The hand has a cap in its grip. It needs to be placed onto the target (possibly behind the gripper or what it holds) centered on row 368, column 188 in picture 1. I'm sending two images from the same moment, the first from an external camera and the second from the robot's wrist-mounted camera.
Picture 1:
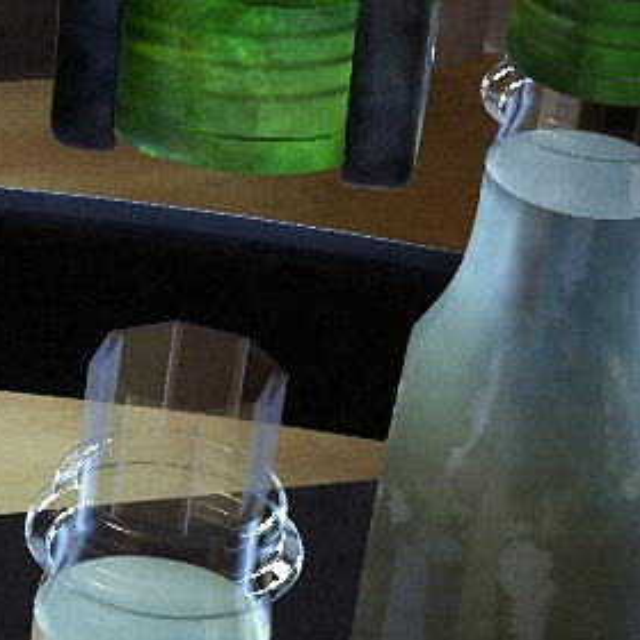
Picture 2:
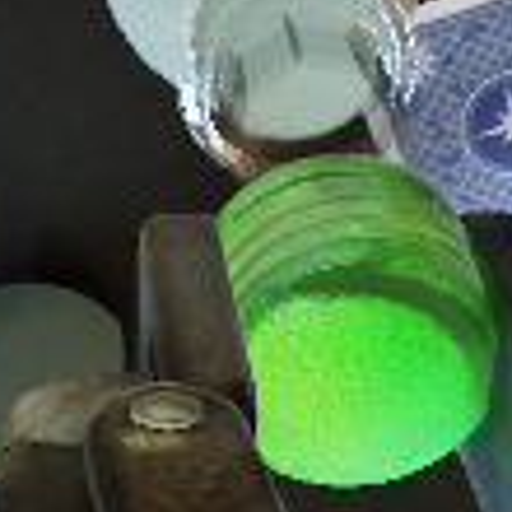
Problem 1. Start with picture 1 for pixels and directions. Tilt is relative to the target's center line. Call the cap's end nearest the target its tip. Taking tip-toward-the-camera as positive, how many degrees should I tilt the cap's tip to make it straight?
-9 degrees
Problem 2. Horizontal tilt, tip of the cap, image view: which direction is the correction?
Left
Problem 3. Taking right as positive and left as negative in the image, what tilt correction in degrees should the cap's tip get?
-2°
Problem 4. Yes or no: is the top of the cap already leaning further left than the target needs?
yes
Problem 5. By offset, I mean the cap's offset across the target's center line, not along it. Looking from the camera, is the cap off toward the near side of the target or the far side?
Far side
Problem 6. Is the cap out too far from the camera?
Yes
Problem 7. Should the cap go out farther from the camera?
No
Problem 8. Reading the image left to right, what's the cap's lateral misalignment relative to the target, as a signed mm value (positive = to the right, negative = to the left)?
+1.1 mm
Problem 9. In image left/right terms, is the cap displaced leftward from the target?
No
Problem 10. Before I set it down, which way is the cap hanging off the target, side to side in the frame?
Right
